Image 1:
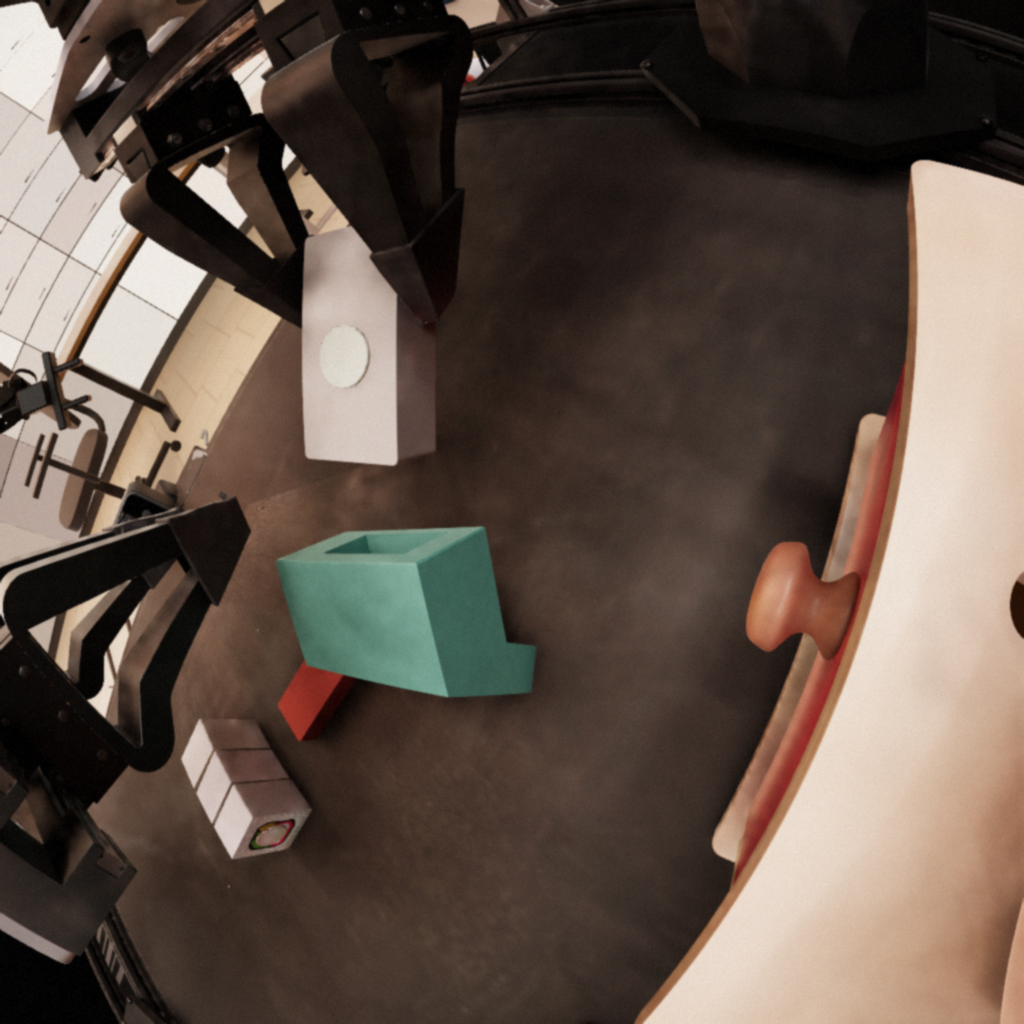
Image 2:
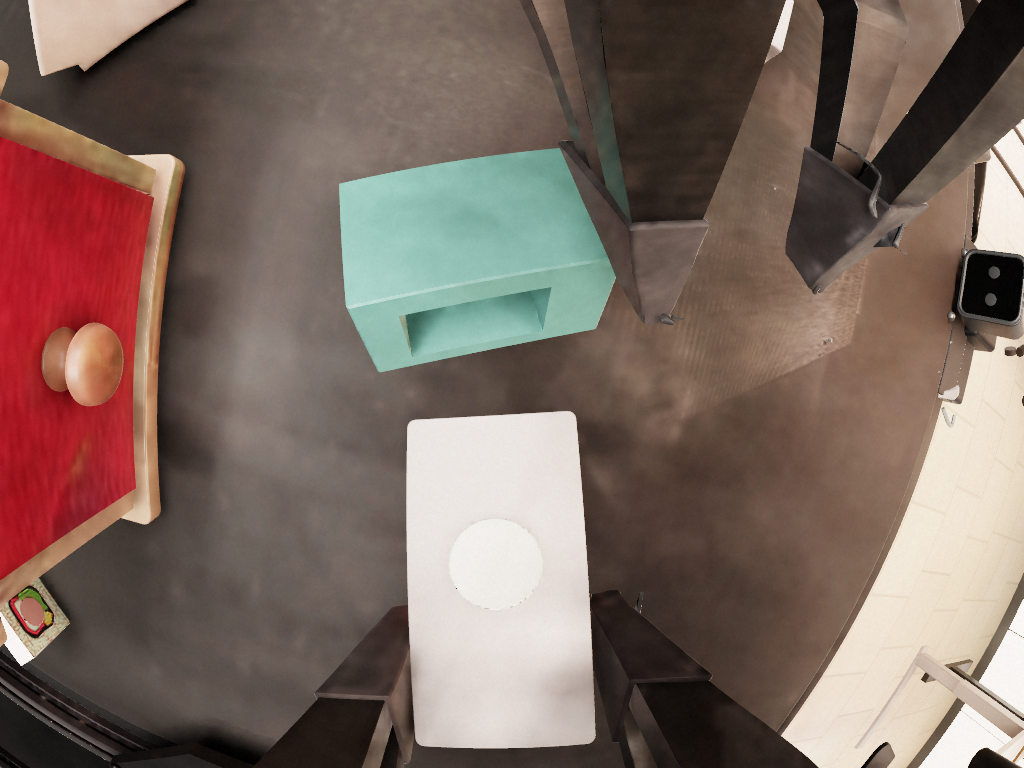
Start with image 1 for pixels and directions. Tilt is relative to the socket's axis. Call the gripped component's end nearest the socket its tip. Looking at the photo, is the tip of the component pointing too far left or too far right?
It's pointing too far left.

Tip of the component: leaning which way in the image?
Left

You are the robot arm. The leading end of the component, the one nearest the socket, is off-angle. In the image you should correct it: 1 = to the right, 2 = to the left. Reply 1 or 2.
1

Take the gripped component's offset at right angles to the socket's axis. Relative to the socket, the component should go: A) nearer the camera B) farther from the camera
B

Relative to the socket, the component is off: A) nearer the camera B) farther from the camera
A

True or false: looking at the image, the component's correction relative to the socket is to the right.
False

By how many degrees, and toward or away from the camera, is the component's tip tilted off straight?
6.9 degrees, away from the camera.

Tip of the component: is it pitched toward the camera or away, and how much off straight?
Away, 6.9°
